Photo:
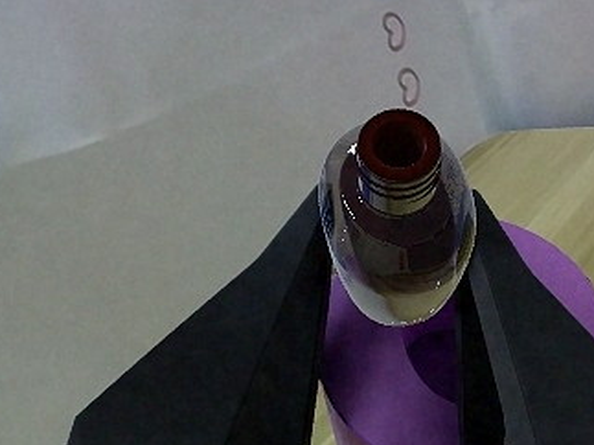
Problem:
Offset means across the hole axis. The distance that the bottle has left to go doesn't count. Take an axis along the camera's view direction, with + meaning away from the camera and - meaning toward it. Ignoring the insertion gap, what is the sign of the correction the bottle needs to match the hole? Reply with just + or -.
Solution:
-
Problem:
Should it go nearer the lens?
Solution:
Yes
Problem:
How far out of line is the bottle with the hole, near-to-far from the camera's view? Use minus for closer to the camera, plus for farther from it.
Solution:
+12.5 mm
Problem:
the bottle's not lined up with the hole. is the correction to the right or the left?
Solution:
to the right
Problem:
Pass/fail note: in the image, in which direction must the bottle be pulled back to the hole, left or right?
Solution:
Right
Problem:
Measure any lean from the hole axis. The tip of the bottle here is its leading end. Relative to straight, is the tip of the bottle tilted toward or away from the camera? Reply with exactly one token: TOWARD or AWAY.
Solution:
AWAY
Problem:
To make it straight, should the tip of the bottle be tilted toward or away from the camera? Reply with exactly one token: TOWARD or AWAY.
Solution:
TOWARD
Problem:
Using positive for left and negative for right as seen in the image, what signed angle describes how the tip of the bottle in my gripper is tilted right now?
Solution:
3°
